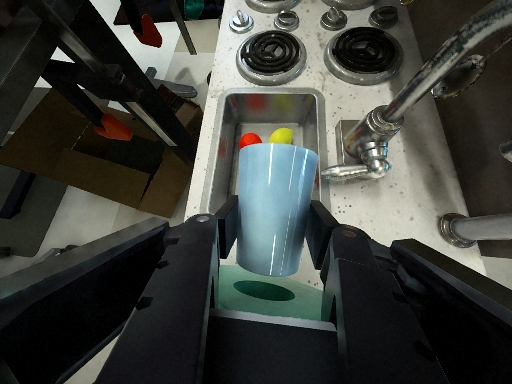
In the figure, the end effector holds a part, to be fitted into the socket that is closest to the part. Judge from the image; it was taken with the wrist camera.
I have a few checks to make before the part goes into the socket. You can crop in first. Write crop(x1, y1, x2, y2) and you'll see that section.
crop(120, 110, 390, 380)
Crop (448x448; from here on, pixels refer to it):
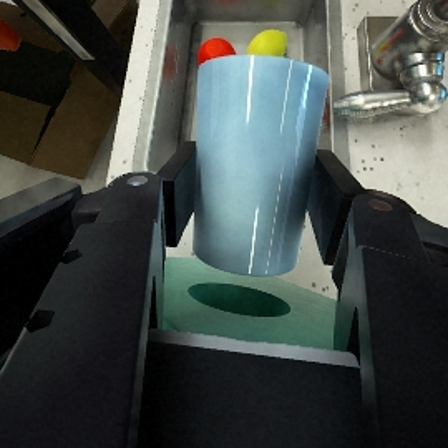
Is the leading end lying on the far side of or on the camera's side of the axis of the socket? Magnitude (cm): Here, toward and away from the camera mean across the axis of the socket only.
Unclear from this view: somewhere between 2.70 cm to the camera's side and 1.60 cm to the camera's side. A closer look or another angle would help.
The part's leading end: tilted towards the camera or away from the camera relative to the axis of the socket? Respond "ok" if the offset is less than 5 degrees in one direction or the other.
away
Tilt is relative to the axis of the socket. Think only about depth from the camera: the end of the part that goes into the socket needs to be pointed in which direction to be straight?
Toward the camera
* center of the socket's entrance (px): [238, 297]
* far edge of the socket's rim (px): [239, 285]
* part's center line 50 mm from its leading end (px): [257, 119]
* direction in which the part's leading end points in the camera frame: [-0.11, 0.99, -0.06]
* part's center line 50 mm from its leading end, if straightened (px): [259, 126]
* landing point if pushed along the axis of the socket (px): [236, 315]
